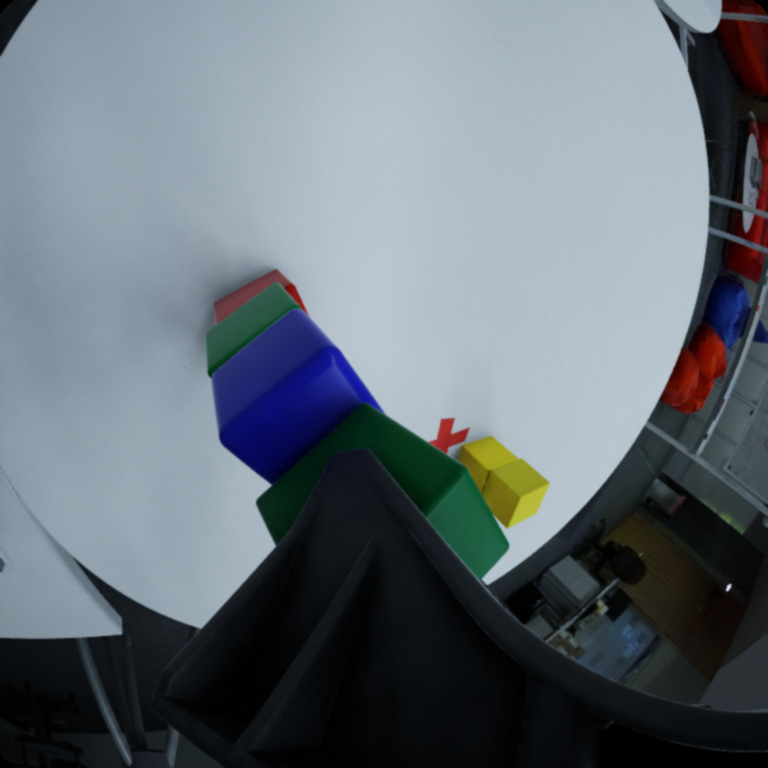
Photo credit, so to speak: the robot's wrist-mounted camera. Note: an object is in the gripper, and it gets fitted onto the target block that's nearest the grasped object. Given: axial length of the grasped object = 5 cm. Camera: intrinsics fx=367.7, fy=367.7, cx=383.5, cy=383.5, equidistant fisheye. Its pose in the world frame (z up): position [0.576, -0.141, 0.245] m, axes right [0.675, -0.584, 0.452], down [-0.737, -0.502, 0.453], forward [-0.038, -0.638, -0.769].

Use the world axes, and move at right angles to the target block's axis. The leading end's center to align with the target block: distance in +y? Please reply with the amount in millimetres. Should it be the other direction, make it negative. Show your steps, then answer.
Move right ≈ -0.7 mm, along [0.91, -0.41, 0.00]
Move away from the camera ≈ -20.1 mm, along [-0.41, -0.91, 0.00]
y: -0.7 × -0.41 + -20.1 × -0.91 = 18.6 mm
So: 18.6
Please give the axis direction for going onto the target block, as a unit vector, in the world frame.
[0.00, 0.00, -1.00]
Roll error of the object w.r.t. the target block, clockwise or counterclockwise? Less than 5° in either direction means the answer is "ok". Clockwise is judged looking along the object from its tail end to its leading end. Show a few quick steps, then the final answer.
Across its leading end, its midline runs from (298, 535) to (396, 444)
Matched to the target block, that would run from (299, 536) to (396, 443)
So it's rolled about 1° clockwise
So: ok
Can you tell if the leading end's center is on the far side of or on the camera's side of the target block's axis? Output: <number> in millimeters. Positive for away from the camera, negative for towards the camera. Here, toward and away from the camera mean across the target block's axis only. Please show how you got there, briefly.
Leading end at (347, 490), target block at (317, 441)
Gap along the axis ≈ 8.6 mm
Pushed straight on, it lands at (338, 475)
Its miss has a component of 40.4 px away from the camera
Scale that way ≈ 2.01 px/mm
Offset = 40.4 / 2.01 = 20.1 mm
So: 20.1
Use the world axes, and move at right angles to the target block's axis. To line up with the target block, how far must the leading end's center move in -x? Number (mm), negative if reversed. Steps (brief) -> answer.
Move right ≈ -0.7 mm, along [0.91, -0.41, 0.00]
Move away from the camera ≈ -20.1 mm, along [-0.41, -0.91, 0.00]
x: -0.7 × 0.91 + -20.1 × -0.41 = 7.6 mm
So: -7.6
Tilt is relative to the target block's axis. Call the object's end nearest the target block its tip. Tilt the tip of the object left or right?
Right
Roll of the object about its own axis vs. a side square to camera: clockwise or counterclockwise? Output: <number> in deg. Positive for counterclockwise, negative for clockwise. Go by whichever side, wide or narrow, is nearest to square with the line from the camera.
3
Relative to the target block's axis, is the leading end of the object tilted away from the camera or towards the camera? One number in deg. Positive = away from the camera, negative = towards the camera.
9
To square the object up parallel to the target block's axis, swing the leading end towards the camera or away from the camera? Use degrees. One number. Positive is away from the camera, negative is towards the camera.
-9
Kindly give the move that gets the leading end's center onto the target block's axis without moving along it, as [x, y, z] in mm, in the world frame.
[7.7, 18.6, 0.0]
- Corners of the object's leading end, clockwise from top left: (252, 499), (363, 398), (423, 480), (336, 562)
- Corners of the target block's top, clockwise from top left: (221, 443), (335, 352), (397, 437), (304, 509)
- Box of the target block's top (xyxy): [221, 352, 397, 509]
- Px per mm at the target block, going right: 2.9
